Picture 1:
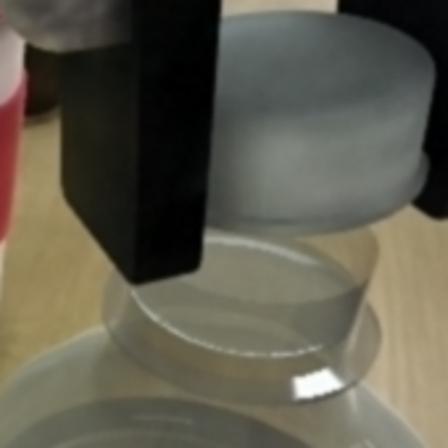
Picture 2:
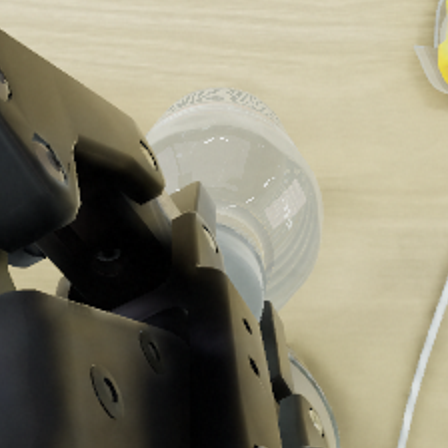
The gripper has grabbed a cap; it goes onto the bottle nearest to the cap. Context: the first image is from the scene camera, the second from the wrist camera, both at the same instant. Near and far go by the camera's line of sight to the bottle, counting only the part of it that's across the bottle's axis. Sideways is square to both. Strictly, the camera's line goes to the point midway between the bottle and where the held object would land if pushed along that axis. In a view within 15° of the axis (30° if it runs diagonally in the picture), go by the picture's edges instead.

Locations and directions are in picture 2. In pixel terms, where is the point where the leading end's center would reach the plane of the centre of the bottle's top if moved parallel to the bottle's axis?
x=202, y=262

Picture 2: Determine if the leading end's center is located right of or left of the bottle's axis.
left

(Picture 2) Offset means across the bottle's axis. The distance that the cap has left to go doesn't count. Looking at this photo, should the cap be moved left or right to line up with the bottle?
It should be moved right.

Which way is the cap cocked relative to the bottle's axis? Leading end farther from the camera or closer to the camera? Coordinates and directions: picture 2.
closer

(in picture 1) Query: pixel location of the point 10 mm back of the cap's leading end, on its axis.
x=276, y=77

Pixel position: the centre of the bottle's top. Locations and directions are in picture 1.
x=240, y=284

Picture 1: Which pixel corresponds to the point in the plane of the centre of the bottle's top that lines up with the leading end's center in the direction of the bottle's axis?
x=242, y=273

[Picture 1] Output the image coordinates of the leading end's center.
x=266, y=162

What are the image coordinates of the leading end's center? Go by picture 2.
x=200, y=282

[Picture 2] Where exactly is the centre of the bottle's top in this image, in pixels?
x=211, y=263

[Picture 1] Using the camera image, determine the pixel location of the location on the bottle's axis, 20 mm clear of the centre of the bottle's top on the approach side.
x=274, y=131

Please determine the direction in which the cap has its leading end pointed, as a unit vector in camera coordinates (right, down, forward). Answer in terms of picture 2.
[0.06, -0.32, 0.95]

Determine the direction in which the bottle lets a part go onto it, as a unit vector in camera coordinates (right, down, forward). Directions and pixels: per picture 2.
[0.07, -0.24, 0.97]

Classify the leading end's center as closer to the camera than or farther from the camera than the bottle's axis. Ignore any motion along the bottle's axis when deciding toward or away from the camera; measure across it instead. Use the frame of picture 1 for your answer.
farther

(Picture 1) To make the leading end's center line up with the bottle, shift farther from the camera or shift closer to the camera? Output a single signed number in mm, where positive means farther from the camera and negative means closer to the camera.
-2.2
